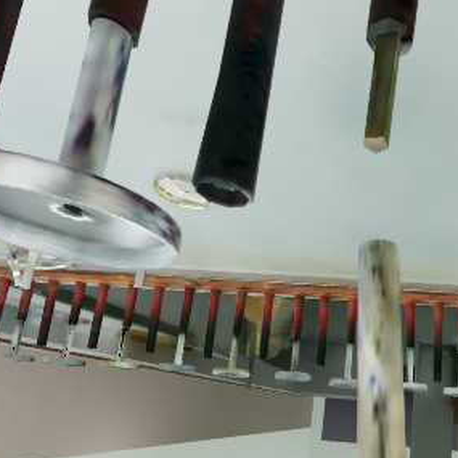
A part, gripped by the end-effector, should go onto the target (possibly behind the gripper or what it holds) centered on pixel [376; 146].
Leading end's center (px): (378, 250)
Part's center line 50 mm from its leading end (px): (380, 415)
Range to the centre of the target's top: 14.7 cm
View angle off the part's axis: 58°
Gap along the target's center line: 35.0 mm
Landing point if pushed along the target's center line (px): (387, 147)

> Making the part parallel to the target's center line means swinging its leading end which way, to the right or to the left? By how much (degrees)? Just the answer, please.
Right, 5°

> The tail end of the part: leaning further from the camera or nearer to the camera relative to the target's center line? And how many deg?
Nearer, 10°

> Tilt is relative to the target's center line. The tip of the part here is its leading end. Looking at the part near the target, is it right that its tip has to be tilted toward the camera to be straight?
Yes
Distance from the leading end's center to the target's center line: 3.5 mm
